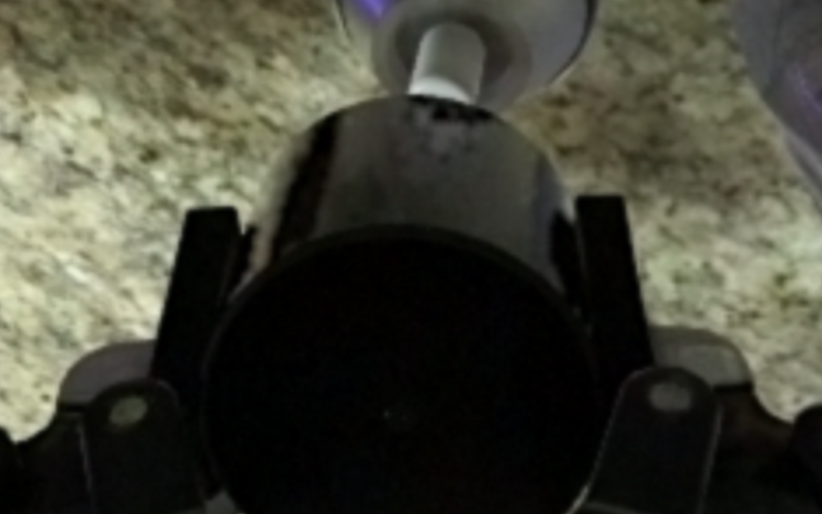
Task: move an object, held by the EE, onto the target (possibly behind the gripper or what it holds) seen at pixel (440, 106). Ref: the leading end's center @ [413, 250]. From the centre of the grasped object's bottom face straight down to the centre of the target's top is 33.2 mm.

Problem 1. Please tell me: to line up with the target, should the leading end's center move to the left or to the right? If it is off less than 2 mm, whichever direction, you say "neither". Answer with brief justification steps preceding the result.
Leading end at [413, 250], target at [440, 106]
Gap along the axis ≈ 33.2 mm
Pushed straight on, it lands at [441, 117]
Its miss has a component of 3.0 px to the right
Scale that way ≈ 5.69 px/mm
Offset = 3.0 / 5.69 = 0.5 mm
=> neither

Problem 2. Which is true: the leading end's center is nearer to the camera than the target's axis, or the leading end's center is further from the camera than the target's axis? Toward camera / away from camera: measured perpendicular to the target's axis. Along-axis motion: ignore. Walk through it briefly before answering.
Leading end at [413, 250], target at [440, 106]
Gap along the axis ≈ 33.2 mm
Pushed straight on, it lands at [441, 117]
Its miss has a component of 10.9 px further from the camera
Scale that way ≈ 4.37 px/mm
Offset = 10.9 / 4.37 = 2.5 mm
=> Further

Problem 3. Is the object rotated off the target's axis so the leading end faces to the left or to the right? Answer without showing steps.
Left

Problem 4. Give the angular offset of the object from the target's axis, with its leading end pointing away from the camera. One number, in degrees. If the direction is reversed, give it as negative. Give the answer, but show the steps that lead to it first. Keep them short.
Leading end at [413, 250]
30 mm back along its center line: [405, 345]
If it were straight, that would be at [380, 401]
The difference has a component of 48.5 px nearer to the camera
At about 4.68 px/mm, that's 48.5 / 4.68 = 10.4 mm
Its tail end leans asin(10.4 / 30) = 20° that way, so its leading end points further from the camera
=> 20
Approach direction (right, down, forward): [0.15, -0.61, 0.78]
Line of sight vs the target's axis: 39°
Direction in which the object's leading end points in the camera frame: [0.04, -0.32, 0.95]
